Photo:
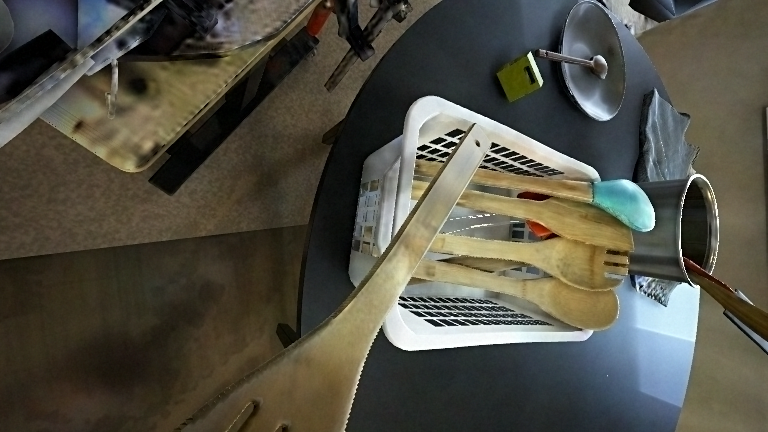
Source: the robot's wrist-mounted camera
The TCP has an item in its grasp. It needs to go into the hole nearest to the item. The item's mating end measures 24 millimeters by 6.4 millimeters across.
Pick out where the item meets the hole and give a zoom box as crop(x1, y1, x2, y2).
crop(400, 20, 580, 200)
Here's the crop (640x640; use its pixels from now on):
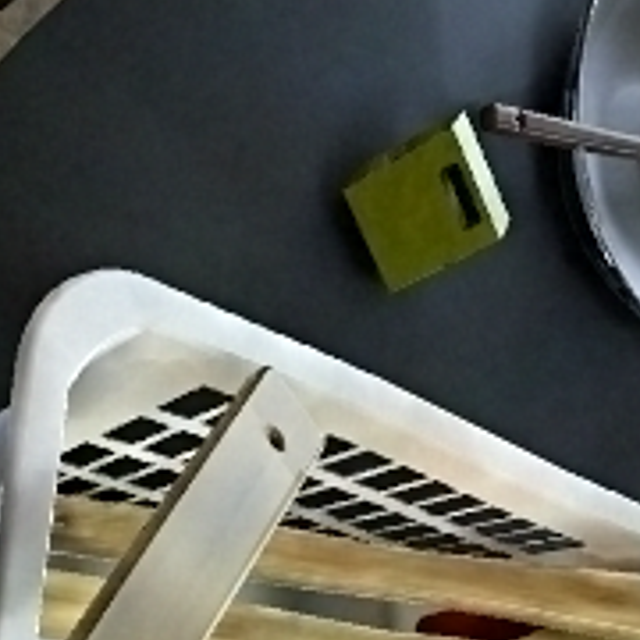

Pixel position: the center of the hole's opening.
[460, 196]

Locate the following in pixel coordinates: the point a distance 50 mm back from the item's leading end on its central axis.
[216, 513]

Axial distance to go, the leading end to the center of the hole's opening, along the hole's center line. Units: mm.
Unclear when looking along the axis: about 211 to 260 mm. A look from the side would help.

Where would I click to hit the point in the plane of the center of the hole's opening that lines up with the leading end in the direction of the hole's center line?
[431, 187]

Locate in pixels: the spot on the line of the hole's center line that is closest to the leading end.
[335, 426]

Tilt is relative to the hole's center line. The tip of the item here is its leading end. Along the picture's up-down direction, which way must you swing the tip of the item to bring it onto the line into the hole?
Downward

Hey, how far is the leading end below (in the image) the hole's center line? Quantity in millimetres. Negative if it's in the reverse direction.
-2.2

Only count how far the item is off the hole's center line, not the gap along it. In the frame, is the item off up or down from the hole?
up

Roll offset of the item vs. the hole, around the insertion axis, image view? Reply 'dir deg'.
ccw 8

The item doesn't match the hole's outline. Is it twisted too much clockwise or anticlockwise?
anticlockwise

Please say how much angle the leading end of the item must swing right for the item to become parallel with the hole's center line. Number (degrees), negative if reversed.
-3

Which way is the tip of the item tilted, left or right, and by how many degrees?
Right, 3 degrees
